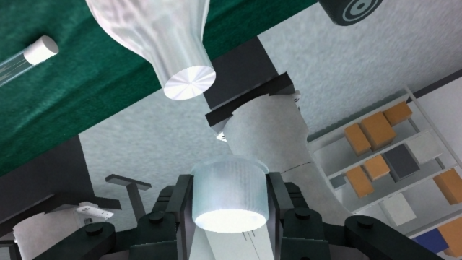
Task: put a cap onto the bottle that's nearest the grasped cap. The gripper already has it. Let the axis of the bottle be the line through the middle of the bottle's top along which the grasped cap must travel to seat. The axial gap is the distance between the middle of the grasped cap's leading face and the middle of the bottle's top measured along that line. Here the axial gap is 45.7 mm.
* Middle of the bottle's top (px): [190, 84]
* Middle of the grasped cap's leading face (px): [229, 173]
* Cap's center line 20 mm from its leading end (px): [230, 217]
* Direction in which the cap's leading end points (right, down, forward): [-0.01, -0.83, 0.56]
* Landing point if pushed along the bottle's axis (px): [193, 91]
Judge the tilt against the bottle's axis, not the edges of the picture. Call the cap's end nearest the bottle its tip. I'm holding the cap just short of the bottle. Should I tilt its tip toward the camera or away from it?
Toward the camera.
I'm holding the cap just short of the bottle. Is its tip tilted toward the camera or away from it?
Away from the camera.
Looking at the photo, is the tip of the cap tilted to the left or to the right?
To the right.
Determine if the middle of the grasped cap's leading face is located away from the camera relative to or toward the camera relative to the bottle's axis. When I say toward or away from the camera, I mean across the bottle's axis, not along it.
Away
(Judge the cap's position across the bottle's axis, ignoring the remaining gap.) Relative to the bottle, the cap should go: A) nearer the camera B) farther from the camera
A
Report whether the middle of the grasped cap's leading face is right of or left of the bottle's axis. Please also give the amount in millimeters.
Right, 0.1 mm
